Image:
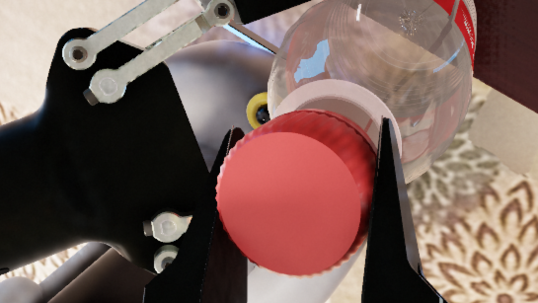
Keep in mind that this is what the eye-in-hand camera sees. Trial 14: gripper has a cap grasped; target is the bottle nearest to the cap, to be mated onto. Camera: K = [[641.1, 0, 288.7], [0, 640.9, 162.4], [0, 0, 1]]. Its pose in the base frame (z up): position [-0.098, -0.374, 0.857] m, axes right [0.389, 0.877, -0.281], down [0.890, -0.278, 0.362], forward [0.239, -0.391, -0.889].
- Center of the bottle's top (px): (332, 147)
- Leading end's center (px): (313, 181)
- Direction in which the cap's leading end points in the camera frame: [0.31, -0.23, 0.92]

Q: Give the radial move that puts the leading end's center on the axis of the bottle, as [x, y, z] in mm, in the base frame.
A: [-0.2, -0.8, 0.0]
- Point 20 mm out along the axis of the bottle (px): (311, 179)

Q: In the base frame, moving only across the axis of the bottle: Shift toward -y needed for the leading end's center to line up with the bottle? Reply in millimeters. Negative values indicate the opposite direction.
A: 0.8
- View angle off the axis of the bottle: 24°

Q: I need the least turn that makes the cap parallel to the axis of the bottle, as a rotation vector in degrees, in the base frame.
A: [2, 8, 0]

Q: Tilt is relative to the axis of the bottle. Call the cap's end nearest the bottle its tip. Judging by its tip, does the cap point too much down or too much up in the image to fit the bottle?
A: down

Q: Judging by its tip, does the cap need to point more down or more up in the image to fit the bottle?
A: up
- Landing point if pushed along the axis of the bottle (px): (335, 147)
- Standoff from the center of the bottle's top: 20.9 mm

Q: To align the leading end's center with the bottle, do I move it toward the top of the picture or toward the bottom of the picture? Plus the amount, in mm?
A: Down, 0.2 mm

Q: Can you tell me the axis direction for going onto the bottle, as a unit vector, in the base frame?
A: [0.00, 0.00, -1.00]
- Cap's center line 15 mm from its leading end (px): (291, 201)
